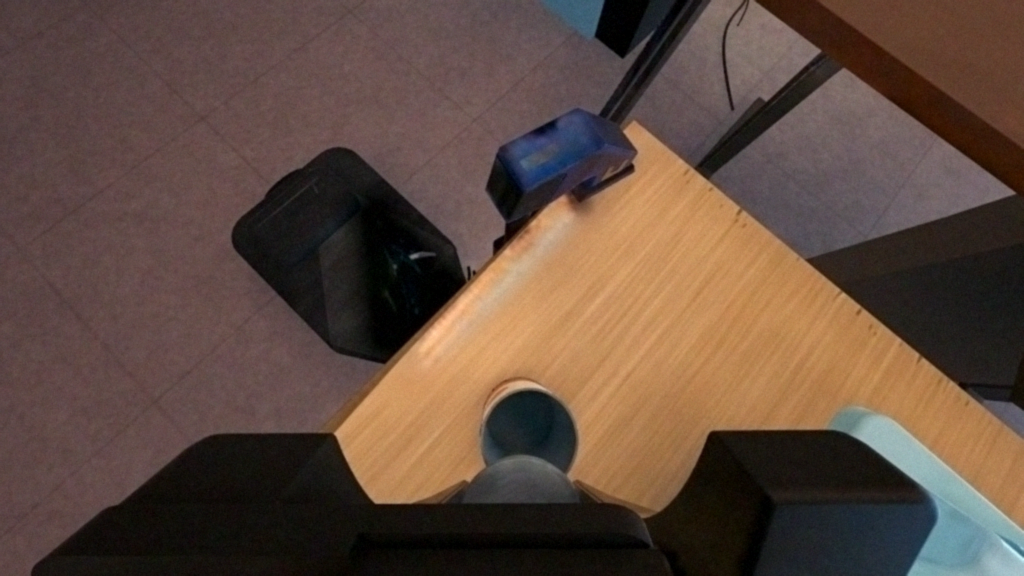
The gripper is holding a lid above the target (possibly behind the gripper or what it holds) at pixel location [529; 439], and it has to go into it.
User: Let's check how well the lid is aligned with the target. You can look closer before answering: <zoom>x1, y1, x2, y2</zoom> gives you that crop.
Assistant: <zoom>310, 256, 630, 576</zoom>
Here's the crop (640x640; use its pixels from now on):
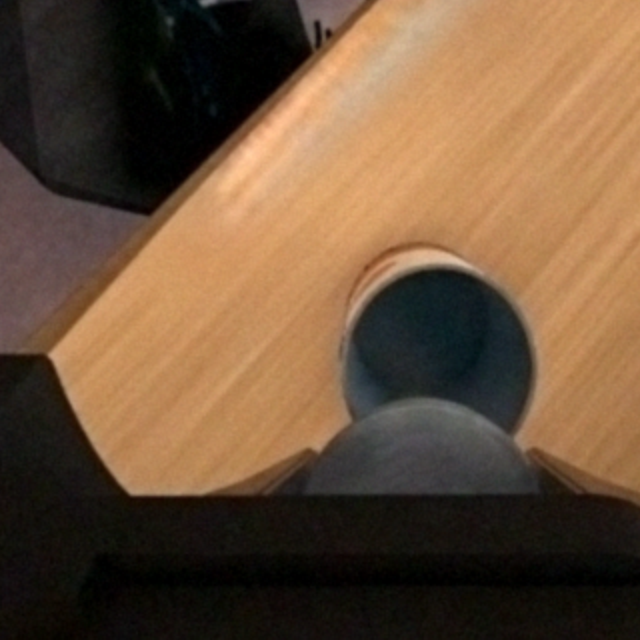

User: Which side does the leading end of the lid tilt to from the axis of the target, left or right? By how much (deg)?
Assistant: right, 8.3 degrees

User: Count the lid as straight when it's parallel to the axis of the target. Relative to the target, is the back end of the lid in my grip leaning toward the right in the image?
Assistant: No

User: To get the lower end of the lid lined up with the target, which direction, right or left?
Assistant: right

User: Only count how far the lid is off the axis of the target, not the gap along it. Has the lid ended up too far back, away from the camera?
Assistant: Yes

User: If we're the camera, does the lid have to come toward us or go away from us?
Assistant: toward us

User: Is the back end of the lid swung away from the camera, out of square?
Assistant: Yes

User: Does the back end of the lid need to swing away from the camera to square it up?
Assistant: No

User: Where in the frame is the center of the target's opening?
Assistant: (439, 366)

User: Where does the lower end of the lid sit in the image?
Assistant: (421, 494)

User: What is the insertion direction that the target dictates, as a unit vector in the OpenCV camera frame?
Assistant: [-0.06, 0.20, 0.98]

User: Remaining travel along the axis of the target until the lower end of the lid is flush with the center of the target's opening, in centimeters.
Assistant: Unclear from nearly end-on: probably 1.00 to 2.70 cm. A side view would help.

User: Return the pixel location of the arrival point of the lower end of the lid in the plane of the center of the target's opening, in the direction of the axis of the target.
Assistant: (416, 468)
